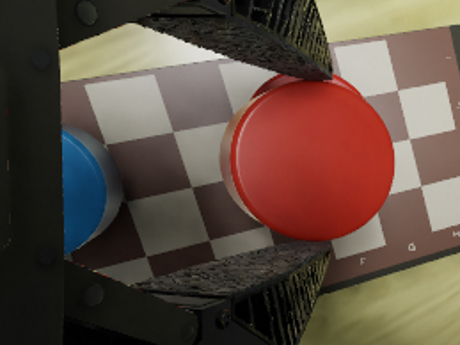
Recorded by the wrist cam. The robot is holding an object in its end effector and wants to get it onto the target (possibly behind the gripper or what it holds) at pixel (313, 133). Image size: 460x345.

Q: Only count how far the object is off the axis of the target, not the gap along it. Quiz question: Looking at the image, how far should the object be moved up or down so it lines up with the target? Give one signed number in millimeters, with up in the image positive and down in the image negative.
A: +10.8 mm
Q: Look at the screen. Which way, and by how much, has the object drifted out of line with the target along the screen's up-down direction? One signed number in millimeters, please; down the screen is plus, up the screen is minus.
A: +10.8 mm
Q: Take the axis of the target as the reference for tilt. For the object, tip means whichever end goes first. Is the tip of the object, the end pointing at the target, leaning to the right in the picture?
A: No
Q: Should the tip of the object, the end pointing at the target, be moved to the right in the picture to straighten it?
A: Yes
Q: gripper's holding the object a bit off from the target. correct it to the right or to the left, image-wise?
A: to the right
